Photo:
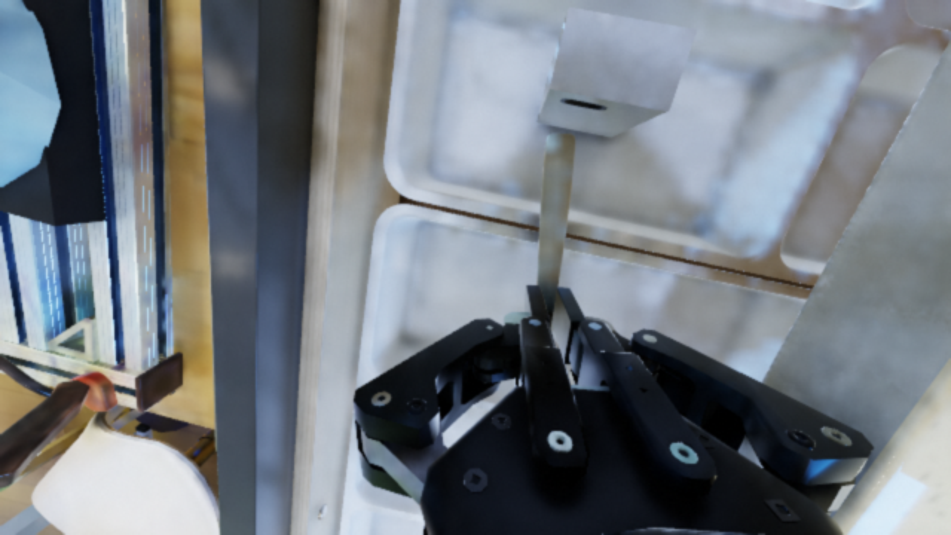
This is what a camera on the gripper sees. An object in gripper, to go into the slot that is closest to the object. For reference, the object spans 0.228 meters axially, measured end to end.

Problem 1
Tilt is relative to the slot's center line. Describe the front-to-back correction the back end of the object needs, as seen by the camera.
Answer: Leaning away from the camera
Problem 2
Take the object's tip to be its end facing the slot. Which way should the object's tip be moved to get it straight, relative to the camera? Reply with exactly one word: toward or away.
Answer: toward
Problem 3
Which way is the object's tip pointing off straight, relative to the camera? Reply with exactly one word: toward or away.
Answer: away
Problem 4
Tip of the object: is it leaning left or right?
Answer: Left.
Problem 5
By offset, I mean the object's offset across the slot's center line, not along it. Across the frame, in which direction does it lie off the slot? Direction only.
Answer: left
